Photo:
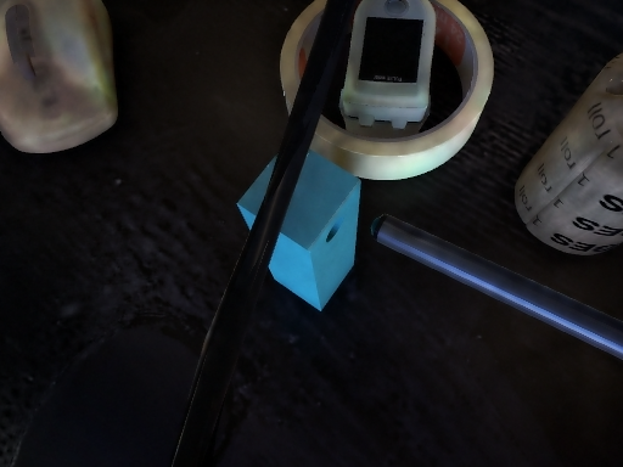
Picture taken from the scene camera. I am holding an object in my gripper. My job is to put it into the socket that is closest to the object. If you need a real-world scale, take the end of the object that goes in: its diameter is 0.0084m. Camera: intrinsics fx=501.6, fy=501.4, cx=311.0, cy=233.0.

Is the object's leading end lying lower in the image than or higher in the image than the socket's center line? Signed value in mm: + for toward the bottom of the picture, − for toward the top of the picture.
-7.3
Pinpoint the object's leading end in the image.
[372, 223]
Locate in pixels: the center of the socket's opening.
[335, 229]
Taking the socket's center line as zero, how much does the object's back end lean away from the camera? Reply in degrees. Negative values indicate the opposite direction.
-7
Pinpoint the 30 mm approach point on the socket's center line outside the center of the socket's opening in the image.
[424, 286]
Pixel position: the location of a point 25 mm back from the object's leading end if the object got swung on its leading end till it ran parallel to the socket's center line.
[448, 270]
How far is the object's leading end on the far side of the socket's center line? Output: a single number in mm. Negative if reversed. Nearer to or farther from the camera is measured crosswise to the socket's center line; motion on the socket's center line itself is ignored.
2.1
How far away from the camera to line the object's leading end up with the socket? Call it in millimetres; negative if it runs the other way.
-2.1
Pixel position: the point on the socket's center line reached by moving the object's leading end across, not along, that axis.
[358, 244]
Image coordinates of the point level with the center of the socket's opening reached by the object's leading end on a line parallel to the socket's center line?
[349, 209]
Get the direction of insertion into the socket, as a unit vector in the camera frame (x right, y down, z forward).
[-0.81, -0.53, 0.24]
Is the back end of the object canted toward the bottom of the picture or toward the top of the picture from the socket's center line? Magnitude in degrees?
7 degrees up
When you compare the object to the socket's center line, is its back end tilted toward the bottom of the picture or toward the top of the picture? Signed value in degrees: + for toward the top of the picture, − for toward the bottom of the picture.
7
